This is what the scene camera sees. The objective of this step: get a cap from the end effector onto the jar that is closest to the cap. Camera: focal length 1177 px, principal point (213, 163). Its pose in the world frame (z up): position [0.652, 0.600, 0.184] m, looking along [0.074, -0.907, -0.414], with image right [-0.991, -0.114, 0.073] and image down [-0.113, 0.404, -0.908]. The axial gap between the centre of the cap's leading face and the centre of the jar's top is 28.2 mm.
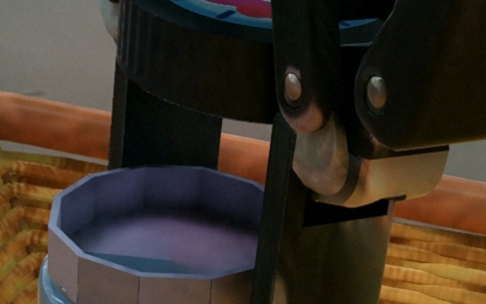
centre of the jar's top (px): (174, 215)
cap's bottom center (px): (265, 66)
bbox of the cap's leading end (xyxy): [116, 17, 414, 127]
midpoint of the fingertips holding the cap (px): (229, 252)
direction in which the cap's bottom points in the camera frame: [-0.09, 0.90, 0.43]
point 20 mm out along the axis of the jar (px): (181, 113)
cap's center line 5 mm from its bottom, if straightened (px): (267, 39)
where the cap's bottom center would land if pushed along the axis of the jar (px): (251, 210)
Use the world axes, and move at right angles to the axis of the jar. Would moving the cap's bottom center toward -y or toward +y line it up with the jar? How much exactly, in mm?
+y, 5.6 mm
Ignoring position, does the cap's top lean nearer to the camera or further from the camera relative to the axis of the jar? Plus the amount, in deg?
nearer, 1°
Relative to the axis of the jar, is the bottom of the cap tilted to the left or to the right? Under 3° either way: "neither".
neither
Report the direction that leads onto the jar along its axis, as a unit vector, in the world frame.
[0.00, 0.00, -1.00]
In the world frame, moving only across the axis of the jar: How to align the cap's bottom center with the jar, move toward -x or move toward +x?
+x
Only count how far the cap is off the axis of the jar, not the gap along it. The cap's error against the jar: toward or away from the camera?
Away
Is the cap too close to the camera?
No.
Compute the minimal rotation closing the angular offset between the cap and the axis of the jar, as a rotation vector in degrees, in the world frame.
[1, 1, 0]
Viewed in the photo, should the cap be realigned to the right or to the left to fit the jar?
Left
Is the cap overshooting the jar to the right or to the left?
right
